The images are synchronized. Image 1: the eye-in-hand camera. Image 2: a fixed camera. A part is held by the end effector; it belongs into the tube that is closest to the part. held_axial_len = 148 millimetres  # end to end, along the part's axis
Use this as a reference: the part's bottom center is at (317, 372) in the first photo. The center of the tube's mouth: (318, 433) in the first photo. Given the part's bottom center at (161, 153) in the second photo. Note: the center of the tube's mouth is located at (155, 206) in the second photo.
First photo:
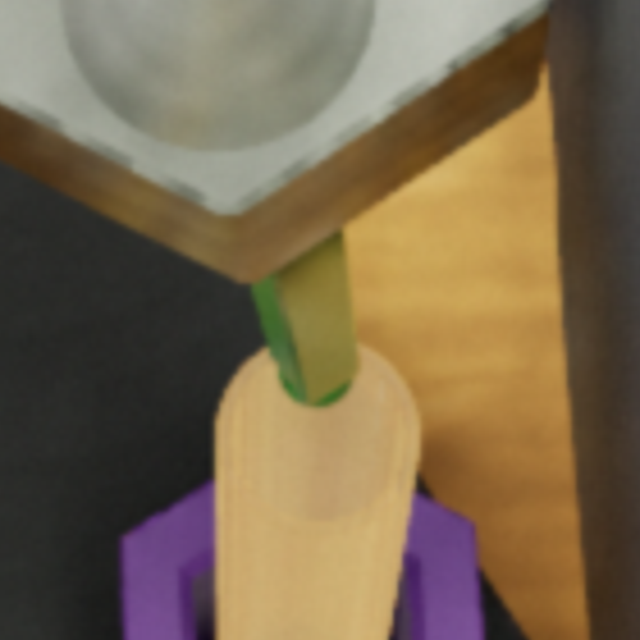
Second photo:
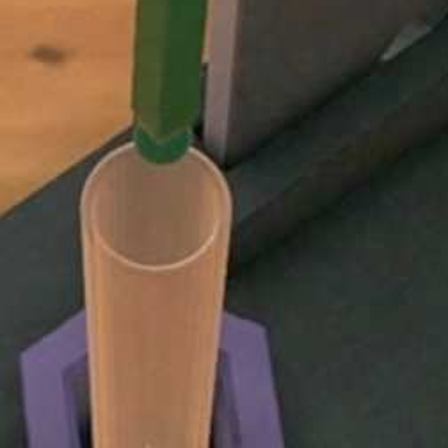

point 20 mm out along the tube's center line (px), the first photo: (325, 339)
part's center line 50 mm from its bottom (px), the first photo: (295, 258)
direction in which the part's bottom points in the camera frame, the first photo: [0.04, 0.33, 0.94]
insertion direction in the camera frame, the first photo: [0.00, 0.48, 0.87]
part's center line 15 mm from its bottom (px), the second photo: (169, 40)
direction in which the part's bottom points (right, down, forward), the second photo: [0.03, 0.56, 0.83]
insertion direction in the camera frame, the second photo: [0.07, 0.40, 0.91]
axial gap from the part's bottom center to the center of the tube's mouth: 11.9 mm
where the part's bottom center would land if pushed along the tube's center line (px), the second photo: (159, 211)
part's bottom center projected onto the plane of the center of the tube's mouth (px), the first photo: (313, 426)

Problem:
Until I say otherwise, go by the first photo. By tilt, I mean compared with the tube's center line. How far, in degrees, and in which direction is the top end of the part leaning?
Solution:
2° to the left

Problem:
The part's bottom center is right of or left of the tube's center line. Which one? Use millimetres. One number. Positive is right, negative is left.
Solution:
-0.3

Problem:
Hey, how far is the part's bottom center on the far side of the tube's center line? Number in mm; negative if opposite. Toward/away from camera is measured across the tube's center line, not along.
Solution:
0.4

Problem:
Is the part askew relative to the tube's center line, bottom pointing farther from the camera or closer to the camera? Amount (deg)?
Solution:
farther, 10 degrees

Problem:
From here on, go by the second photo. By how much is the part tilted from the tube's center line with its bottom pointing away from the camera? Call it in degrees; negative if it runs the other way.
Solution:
-10

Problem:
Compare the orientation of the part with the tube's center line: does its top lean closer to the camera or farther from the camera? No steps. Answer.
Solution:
farther

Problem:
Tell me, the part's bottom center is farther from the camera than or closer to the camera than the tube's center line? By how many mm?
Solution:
closer, 0.4 mm
